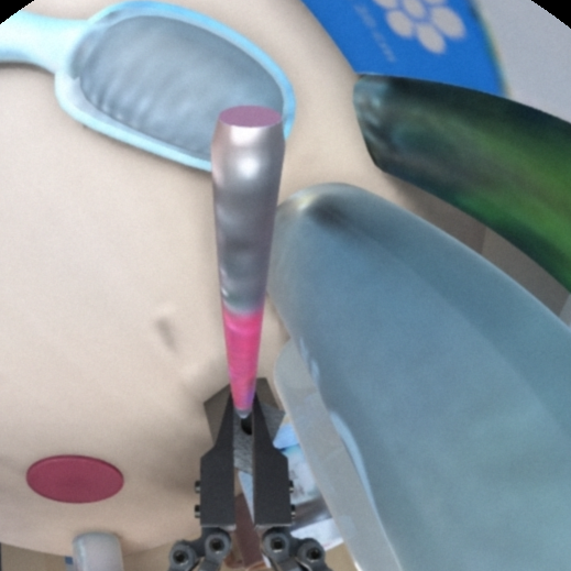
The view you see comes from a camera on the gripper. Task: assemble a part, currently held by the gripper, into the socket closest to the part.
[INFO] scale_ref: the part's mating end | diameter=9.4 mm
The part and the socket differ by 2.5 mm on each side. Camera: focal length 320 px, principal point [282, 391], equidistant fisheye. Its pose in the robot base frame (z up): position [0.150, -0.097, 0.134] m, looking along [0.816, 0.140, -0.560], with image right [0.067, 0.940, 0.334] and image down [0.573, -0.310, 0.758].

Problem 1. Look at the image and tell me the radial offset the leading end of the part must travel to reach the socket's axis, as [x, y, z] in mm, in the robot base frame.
[2.5, 3.4, 4.6]
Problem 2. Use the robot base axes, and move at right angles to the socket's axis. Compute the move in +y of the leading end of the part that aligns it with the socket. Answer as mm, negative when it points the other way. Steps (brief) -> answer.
Move right ≈ 4.9 mm, along [0.16, 0.95, 0.29]
Move down in the image ≈ 3.9 mm, along [0.45, -0.33, 0.83]
y: 4.9 × 0.95 + 3.9 × -0.33 = 3.4 mm
Answer: 3.4
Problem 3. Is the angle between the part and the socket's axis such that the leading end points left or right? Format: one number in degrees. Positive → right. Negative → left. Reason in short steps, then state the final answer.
Leading end at [243, 414]
50 mm back along its center line: [243, 385]
If it were straight, that would be at [240, 405]
The difference has a component of 1.9 px right
At about 2.54 px/mm, that's 1.9 / 2.54 = 0.7 mm
Its back end leans asin(0.7 / 50) = 1° that way, so its leading end points left
Answer: -1
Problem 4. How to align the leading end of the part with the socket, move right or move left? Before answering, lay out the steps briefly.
Leading end at [243, 414], socket at [252, 421]
Gap along the axis ≈ 2.2 mm
Pushed straight in, it lands at [243, 414]
Its miss has a component of 8.9 px left
Scale that way ≈ 1.81 px/mm
Offset = 8.9 / 1.81 = 4.9 mm
Answer: Right
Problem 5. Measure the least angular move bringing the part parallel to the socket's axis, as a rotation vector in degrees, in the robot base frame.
[2, 9, 3]
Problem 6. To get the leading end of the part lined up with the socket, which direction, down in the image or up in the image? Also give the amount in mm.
3.9 mm down
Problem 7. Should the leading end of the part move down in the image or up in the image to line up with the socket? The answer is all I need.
Down
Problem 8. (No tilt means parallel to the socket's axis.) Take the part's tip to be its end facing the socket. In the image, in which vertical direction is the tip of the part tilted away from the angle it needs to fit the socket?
Down
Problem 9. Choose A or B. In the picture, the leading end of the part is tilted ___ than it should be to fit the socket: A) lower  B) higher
A
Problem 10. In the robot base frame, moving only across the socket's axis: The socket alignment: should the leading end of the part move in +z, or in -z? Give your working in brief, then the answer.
Move right ≈ 4.9 mm, along [0.16, 0.95, 0.29]
Move down in the image ≈ 3.9 mm, along [0.45, -0.33, 0.83]
z: 4.9 × 0.29 + 3.9 × 0.83 = 4.7 mm
Answer: +z
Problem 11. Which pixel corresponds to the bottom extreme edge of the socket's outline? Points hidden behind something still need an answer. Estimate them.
[252, 434]
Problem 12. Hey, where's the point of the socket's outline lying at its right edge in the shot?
[265, 421]
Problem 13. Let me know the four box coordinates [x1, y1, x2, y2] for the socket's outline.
[239, 408, 265, 434]
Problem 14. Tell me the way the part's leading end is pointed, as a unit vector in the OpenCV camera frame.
[-0.11, 0.30, 0.95]
